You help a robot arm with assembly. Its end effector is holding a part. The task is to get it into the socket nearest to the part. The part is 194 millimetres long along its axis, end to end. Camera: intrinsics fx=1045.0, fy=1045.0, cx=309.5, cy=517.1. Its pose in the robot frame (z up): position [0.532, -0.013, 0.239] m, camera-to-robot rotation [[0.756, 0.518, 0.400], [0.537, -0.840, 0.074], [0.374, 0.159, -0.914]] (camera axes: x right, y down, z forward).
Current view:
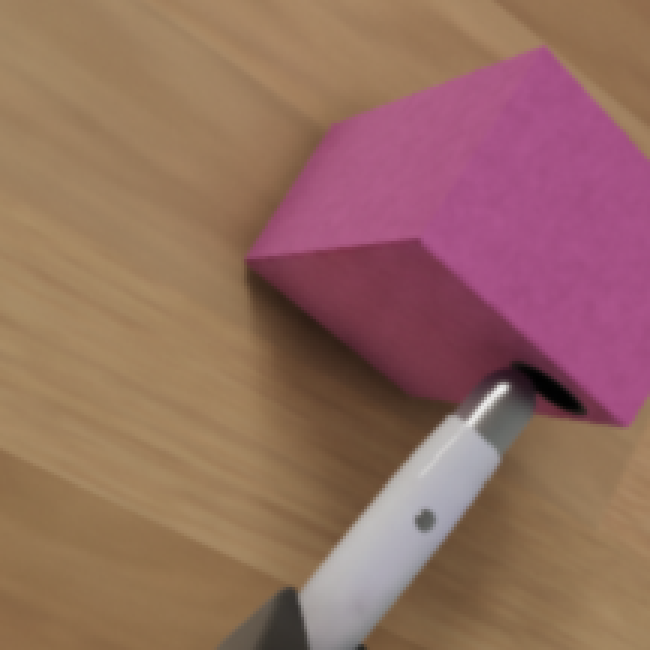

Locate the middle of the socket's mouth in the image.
x=548, y=389
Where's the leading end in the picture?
x=525, y=375
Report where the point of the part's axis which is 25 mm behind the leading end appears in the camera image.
x=441, y=478
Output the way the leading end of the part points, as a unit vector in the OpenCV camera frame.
[0.63, -0.77, 0.10]
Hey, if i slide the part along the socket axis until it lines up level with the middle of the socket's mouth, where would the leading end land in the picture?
x=528, y=369
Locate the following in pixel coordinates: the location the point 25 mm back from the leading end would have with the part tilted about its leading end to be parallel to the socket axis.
x=454, y=488
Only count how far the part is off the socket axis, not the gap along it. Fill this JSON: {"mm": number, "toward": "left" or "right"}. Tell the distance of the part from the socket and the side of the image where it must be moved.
{"mm": 5.0, "toward": "right"}
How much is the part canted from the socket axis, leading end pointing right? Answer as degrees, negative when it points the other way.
7
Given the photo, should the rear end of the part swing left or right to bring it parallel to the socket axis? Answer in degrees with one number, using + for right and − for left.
7
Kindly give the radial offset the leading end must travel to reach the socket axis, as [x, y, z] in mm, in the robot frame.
[6.4, 0.0, -1.2]
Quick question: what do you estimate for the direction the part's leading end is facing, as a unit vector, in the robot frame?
[0.12, 0.99, 0.03]
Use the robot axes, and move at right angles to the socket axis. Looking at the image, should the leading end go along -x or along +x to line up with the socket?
+x
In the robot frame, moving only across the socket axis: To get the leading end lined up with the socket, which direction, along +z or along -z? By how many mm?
-z, 1.2 mm
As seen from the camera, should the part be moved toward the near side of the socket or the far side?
far
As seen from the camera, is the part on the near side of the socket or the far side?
near
